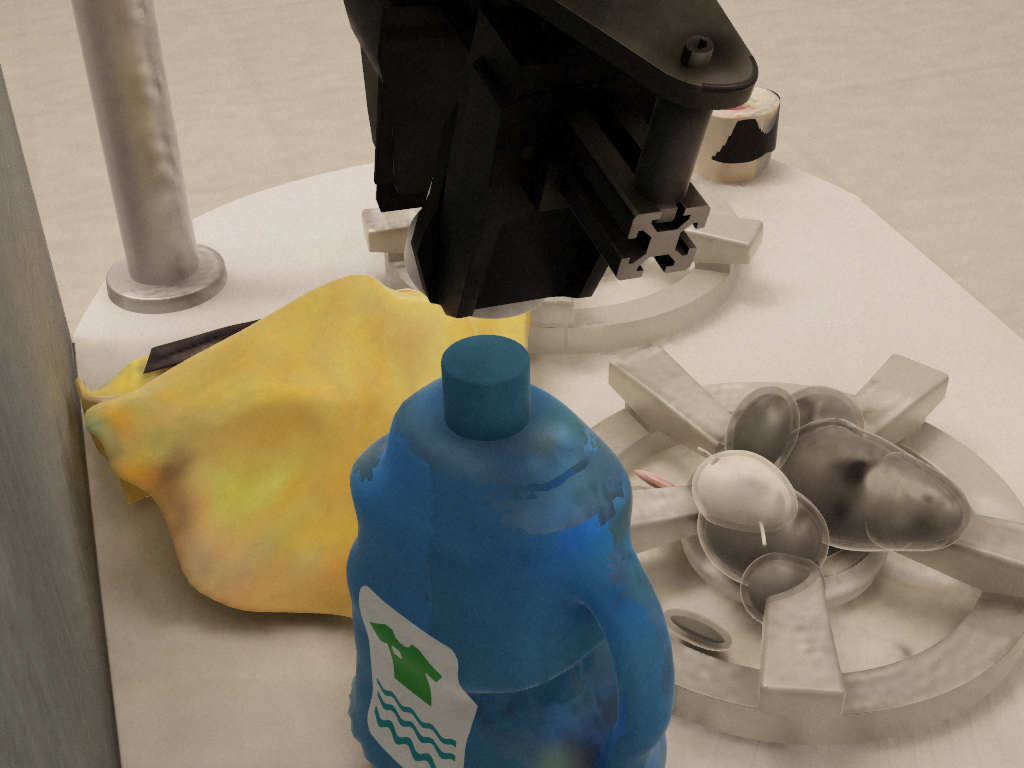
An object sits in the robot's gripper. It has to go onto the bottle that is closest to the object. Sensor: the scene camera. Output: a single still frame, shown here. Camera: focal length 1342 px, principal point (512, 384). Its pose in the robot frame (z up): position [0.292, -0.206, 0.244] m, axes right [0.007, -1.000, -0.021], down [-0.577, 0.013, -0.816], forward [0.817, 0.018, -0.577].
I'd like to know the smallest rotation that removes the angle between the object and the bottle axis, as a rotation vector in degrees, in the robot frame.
[-12, 11, 0]

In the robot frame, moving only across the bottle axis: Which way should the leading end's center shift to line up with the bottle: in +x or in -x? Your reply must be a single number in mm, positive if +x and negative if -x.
0.8

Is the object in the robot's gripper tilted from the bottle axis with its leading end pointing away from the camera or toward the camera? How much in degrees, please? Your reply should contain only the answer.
Away, 11.5 degrees

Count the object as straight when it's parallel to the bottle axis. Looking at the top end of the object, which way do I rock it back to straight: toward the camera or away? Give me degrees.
Away from the camera, 11.5°

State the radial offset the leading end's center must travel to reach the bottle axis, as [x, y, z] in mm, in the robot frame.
[0.8, -0.5, 0.0]

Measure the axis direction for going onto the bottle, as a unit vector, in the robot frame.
[0.00, 0.00, -1.00]

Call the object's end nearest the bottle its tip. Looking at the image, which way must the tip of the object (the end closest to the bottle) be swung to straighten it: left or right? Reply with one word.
right

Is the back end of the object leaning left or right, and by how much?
Right, 11.5°

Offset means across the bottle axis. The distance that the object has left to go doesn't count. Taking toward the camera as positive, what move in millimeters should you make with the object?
-0.7 mm
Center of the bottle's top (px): (485, 357)
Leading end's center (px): (478, 267)
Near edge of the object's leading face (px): (477, 320)
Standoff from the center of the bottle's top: 18.4 mm
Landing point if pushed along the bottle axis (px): (482, 360)
